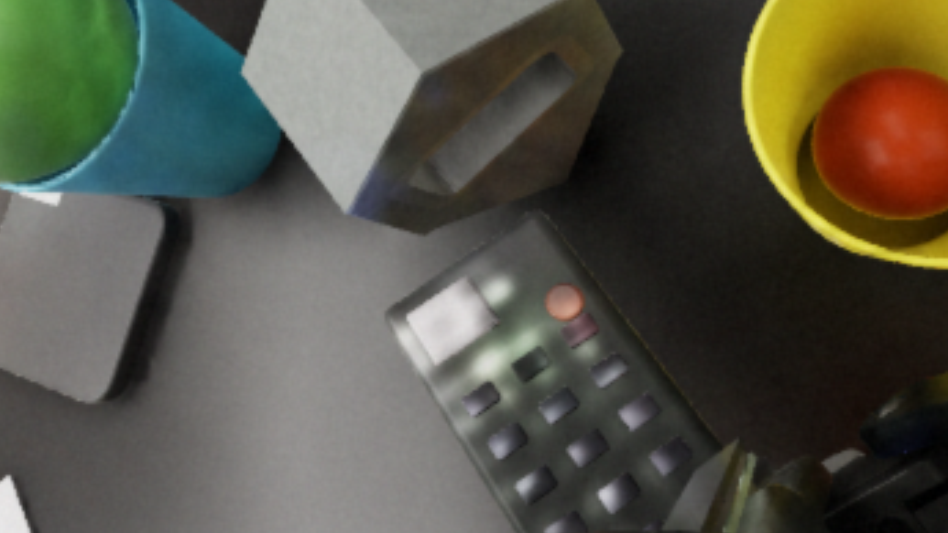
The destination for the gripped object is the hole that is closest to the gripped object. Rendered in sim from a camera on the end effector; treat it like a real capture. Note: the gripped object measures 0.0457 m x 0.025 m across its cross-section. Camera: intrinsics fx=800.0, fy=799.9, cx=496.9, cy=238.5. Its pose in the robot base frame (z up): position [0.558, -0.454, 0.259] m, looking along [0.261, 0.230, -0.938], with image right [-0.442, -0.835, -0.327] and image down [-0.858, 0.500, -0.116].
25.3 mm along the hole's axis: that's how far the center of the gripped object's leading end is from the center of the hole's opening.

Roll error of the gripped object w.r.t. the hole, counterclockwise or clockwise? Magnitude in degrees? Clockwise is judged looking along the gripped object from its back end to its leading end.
14° clockwise

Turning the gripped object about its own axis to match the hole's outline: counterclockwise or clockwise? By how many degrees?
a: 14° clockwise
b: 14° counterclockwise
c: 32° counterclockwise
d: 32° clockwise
b

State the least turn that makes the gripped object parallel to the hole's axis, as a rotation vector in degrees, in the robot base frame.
[1, -6, 2]

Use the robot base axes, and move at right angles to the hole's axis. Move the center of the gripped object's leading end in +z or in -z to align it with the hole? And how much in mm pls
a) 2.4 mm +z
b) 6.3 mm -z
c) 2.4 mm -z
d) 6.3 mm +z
b

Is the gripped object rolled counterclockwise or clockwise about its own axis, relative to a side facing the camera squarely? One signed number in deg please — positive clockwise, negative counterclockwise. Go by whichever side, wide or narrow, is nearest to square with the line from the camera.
-1

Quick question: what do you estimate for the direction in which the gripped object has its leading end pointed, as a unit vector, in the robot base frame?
[0.98, 0.17, -0.11]

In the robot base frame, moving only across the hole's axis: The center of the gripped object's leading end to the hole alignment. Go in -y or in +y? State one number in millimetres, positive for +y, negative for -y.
-25.8

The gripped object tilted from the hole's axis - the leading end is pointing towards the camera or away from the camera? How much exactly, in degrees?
6° away

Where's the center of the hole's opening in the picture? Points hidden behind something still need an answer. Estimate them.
(495, 128)

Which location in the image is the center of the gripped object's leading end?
(469, 270)

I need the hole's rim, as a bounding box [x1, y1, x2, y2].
[408, 52, 576, 195]

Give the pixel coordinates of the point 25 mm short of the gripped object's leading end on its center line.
(526, 353)

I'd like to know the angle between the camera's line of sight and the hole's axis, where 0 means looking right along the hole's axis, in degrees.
66

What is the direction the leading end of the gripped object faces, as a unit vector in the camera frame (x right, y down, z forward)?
[-0.54, -0.74, 0.40]

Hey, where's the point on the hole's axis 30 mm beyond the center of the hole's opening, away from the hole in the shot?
(569, 215)

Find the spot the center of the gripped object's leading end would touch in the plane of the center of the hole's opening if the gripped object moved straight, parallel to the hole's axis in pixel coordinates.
(410, 194)
